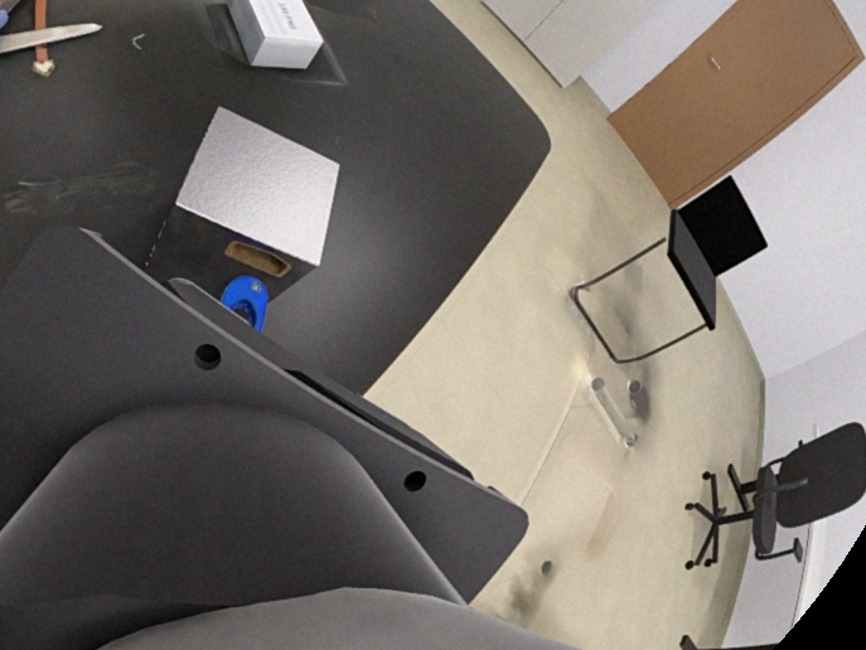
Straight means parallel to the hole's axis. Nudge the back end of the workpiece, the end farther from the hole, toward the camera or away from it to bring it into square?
Away from it
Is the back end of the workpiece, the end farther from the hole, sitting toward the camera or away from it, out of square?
Toward the camera
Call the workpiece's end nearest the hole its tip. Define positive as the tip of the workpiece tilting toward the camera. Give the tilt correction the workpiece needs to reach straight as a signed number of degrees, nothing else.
3.7
